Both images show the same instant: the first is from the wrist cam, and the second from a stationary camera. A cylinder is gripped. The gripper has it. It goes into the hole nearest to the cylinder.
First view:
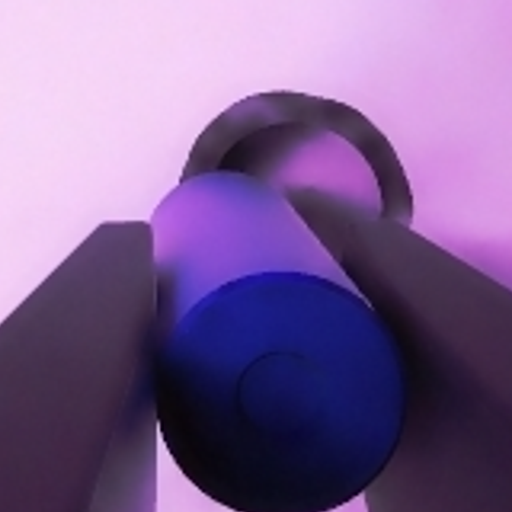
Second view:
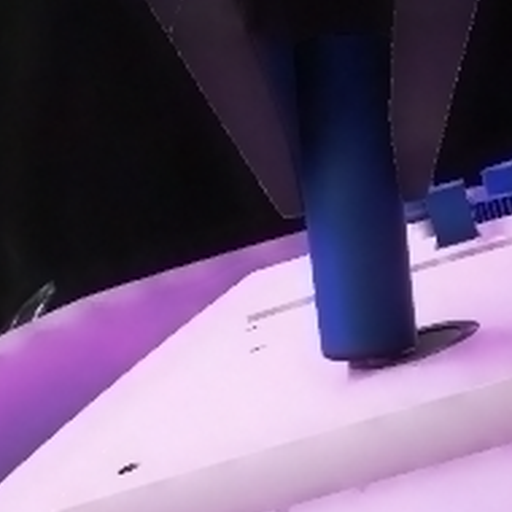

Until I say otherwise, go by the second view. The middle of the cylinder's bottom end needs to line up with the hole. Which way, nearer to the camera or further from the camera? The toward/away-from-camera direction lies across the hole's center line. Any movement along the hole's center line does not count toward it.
further
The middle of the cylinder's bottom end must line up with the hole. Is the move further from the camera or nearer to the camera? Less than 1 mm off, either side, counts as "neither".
further
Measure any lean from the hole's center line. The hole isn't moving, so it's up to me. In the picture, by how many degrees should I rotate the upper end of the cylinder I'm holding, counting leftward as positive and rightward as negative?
11°
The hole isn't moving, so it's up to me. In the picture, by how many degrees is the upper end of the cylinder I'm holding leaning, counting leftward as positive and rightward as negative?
-11°
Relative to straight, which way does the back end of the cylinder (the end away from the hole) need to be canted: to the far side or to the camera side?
Camera side
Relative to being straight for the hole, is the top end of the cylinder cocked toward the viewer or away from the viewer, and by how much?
Away from the viewer, 2°
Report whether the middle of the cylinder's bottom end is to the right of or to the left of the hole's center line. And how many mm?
left, 7.1 mm
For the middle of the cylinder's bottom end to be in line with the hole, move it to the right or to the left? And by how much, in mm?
right, 7.1 mm
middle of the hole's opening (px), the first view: (293, 207)
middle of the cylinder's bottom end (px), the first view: (223, 250)
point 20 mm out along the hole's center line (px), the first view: (278, 259)
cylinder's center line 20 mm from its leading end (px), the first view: (241, 295)
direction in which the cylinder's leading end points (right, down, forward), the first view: [0.04, -0.05, 1.00]
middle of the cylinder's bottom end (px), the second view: (370, 351)
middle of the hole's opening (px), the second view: (413, 343)
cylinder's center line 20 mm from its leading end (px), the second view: (356, 225)
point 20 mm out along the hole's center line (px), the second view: (378, 226)
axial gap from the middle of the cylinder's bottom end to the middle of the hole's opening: 1.7 mm
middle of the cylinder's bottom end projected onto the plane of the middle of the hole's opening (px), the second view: (373, 361)
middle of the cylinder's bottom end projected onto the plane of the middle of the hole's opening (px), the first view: (225, 246)
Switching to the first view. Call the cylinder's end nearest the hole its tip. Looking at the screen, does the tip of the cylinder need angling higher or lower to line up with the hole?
Higher
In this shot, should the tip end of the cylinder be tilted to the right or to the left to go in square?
It should be tilted to the right.
